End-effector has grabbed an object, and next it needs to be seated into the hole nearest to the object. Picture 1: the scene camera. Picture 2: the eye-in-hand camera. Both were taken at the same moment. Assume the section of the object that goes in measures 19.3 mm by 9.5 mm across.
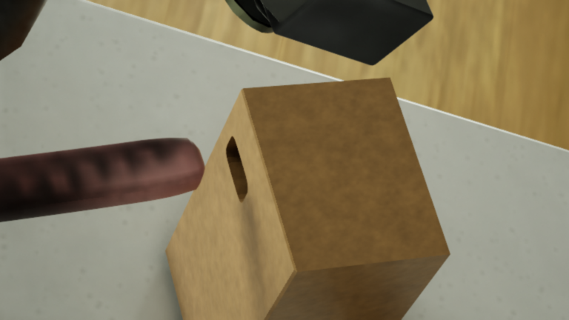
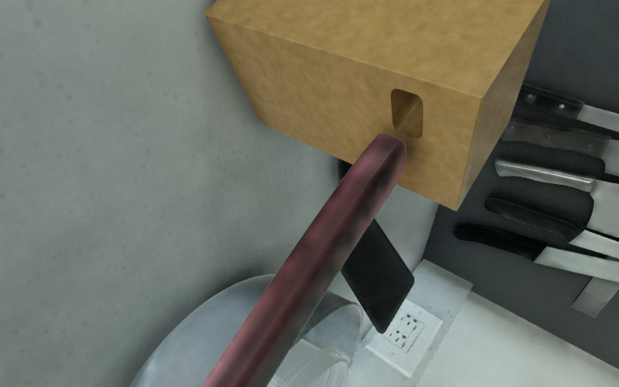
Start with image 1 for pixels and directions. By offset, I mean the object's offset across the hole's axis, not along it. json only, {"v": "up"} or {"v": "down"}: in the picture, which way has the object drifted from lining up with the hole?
{"v": "up"}

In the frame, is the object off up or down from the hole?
up

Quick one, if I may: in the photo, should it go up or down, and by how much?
Down, 4 mm

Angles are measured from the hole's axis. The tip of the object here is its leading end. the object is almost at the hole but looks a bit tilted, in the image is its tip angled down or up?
its tip is angled up.

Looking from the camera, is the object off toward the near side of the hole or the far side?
Near side

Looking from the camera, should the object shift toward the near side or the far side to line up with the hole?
Far side
